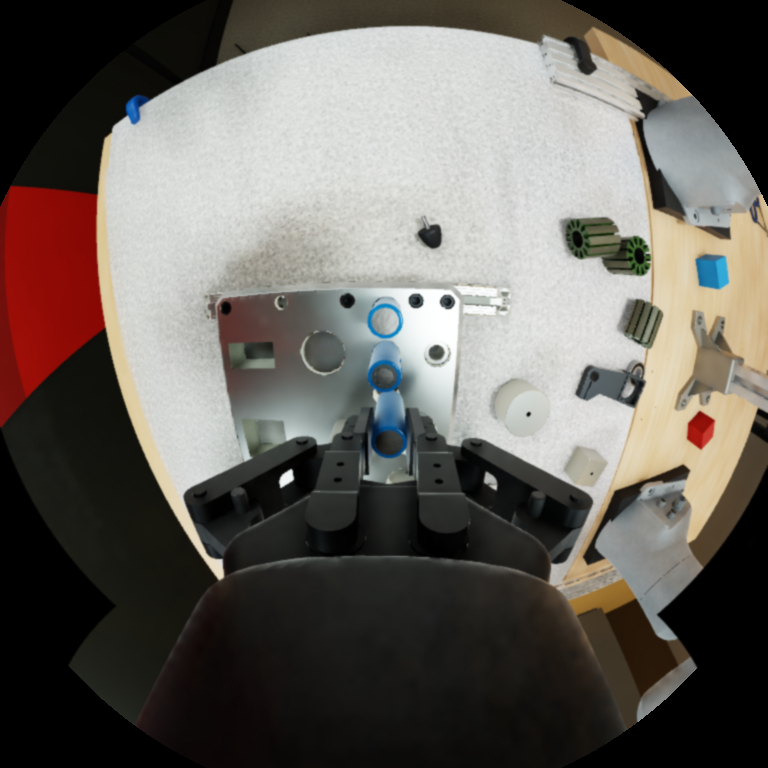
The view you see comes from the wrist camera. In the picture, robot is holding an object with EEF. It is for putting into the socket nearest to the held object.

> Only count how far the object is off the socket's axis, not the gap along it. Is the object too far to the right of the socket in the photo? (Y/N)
Y
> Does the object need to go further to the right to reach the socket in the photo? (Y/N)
N
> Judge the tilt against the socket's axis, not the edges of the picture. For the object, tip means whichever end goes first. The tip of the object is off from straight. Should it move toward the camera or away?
toward
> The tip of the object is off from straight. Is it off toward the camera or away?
away
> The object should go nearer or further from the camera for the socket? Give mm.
Nearer, 3 mm.
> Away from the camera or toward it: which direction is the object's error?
Away from the camera.
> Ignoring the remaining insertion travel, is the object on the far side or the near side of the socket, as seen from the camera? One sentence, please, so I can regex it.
It is on the far side.
